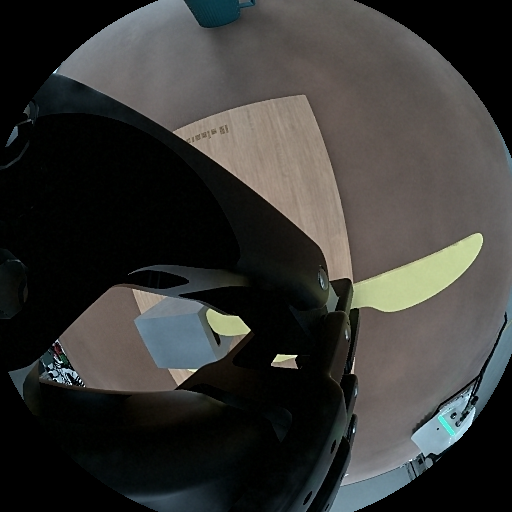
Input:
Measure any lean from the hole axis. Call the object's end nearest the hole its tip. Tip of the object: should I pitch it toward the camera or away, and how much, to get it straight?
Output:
Toward, 16°
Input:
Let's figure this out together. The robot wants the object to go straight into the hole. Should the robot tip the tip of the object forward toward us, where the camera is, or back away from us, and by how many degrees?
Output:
Forward toward us, 16 degrees.
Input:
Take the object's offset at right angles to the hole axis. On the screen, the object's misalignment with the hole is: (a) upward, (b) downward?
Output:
(a) upward
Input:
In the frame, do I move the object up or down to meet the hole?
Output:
down
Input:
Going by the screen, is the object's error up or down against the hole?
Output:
The error is up on the screen.
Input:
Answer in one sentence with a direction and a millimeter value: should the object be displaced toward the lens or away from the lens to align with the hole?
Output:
It should be displaced 8.3 mm away from the lens.
